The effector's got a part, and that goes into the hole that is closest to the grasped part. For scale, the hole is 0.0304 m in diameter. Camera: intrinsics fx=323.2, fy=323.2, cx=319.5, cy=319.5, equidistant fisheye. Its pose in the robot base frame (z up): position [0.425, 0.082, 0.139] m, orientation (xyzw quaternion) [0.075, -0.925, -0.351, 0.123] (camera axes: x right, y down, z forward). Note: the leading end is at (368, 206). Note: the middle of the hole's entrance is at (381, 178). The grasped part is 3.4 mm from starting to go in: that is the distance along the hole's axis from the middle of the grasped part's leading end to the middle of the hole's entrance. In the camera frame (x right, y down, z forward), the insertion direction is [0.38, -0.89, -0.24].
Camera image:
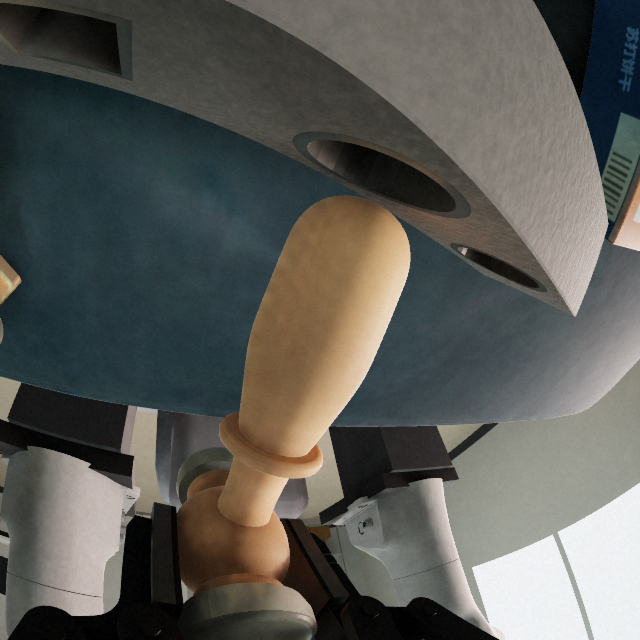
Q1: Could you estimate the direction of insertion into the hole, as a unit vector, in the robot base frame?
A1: [-0.25, -0.90, -0.36]

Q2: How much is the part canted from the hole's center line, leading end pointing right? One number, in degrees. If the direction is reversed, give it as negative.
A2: -1

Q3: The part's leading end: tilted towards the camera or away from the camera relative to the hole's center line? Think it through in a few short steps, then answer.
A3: Leading end at (368, 206)
50 mm back along its center line: (291, 393)
If it were straight, that would be at (294, 380)
The difference has a component of 17.6 px towards the camera
At about 1.7 px/mm, that's 17.6 / 1.7 = 10.4 mm
Its back end leans asin(10.4 / 50) = 12° that way, so its leading end points away from the camera
=> Away

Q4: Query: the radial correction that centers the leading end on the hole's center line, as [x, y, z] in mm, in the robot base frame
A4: [6.4, -8.0, 15.6]

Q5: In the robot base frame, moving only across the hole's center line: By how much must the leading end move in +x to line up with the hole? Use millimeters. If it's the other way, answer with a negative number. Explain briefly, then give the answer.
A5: Move right ≈ 0.1 mm, along [-0.90, 0.08, 0.42]
Move away from the camera ≈ -18.7 mm, along [-0.35, 0.43, -0.83]
x: 0.1 × -0.9 + -18.7 × -0.35 = 6.5 mm
=> 6.5

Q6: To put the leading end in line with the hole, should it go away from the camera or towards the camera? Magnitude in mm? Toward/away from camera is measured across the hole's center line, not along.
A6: 18.7 mm towards

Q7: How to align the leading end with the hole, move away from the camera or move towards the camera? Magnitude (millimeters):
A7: 18.7 mm towards

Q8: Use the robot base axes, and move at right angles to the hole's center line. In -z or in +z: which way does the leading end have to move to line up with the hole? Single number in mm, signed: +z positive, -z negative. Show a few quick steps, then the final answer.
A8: Move right ≈ 0.1 mm, along [-0.90, 0.08, 0.42]
Move away from the camera ≈ -18.7 mm, along [-0.35, 0.43, -0.83]
z: 0.1 × 0.42 + -18.7 × -0.83 = 15.6 mm
=> 15.6

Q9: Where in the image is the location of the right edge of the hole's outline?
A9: (452, 211)

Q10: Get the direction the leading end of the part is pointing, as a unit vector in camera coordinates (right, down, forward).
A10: [0.38, -0.92, -0.03]

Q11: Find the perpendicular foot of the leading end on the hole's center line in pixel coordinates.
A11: (374, 193)

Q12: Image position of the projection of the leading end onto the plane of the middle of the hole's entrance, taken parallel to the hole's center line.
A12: (373, 193)
